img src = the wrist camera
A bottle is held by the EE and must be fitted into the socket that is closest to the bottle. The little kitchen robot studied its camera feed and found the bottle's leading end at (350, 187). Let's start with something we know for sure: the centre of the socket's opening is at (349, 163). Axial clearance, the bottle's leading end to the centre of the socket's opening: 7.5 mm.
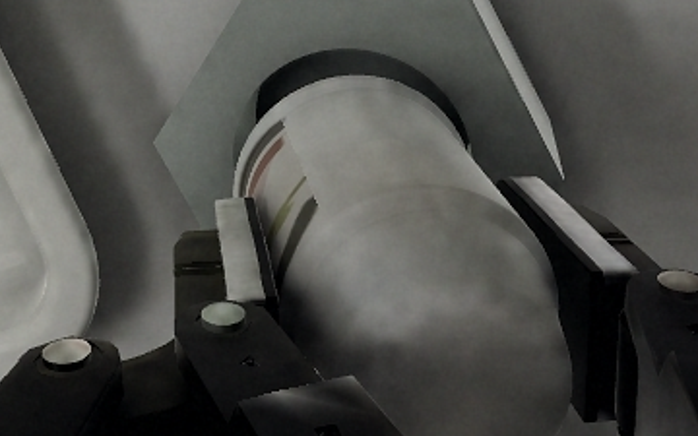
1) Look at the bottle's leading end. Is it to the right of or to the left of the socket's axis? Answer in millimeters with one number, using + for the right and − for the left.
1.4
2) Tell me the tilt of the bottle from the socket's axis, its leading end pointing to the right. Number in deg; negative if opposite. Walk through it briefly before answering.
Leading end at (350, 187)
50 mm back along its center line: (417, 318)
If it were straight, that would be at (313, 330)
The difference has a component of 97.4 px to the right
At about 7.38 px/mm, that's 97.4 / 7.38 = 13.2 mm
Its back end leans asin(13.2 / 50) = 15° that way, so its leading end points to the left
Final answer: -15
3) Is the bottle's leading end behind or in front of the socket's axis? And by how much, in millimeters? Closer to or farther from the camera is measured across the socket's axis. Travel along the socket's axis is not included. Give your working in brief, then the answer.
Leading end at (350, 187), socket at (349, 163)
Gap along the axis ≈ 7.5 mm
Pushed straight in, it lands at (354, 171)
Its miss has a component of 7.2 px away from the viewer
Scale that way ≈ 4.77 px/mm
Offset = 7.2 / 4.77 = 1.5 mm
Final answer: behind, 1.5 mm
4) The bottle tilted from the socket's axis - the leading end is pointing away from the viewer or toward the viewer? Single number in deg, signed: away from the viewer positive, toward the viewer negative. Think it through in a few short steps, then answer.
Leading end at (350, 187)
50 mm back along its center line: (417, 318)
If it were straight, that would be at (313, 330)
The difference has a component of 33.8 px toward the viewer
At about 6.29 px/mm, that's 33.8 / 6.29 = 5.4 mm
Its back end leans asin(5.4 / 50) = 6° that way, so its leading end points away from the viewer
Final answer: 6
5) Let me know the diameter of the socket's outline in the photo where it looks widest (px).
241 px
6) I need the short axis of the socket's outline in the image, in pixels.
218 px
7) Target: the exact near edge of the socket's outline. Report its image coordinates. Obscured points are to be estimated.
(378, 52)
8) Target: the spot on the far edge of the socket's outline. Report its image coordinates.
(322, 265)
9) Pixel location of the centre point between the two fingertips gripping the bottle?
(373, 243)
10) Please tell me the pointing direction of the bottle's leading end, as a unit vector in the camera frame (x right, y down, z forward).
[-0.04, -0.24, 0.97]
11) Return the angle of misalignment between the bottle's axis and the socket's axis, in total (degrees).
17°
